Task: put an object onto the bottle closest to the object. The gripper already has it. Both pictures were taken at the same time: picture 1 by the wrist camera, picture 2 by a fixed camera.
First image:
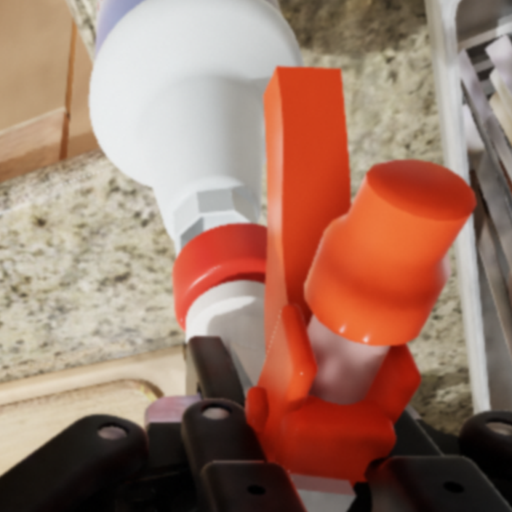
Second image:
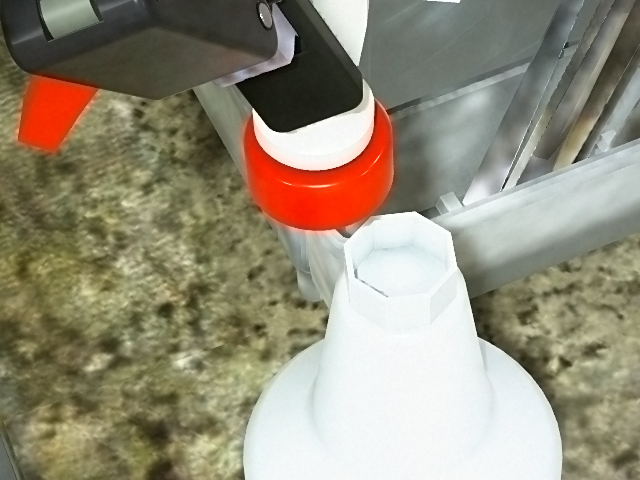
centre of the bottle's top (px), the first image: (216, 244)
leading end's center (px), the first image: (233, 272)
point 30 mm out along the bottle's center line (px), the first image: (226, 311)
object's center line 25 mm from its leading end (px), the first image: (244, 339)
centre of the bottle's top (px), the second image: (400, 256)
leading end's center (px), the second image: (320, 172)
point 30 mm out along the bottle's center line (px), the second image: (399, 176)
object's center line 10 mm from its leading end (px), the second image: (318, 144)
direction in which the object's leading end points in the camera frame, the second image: [0.04, 0.60, 0.80]
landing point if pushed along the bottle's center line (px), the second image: (324, 260)
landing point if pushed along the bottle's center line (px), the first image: (221, 197)
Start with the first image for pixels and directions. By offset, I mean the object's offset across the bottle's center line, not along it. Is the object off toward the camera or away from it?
toward
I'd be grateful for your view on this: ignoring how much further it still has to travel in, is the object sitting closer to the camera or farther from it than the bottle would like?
closer
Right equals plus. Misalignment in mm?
4 mm
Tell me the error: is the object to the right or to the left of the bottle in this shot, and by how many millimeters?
To the right, 4 millimeters
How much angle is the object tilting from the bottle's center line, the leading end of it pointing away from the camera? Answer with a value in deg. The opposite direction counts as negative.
+1
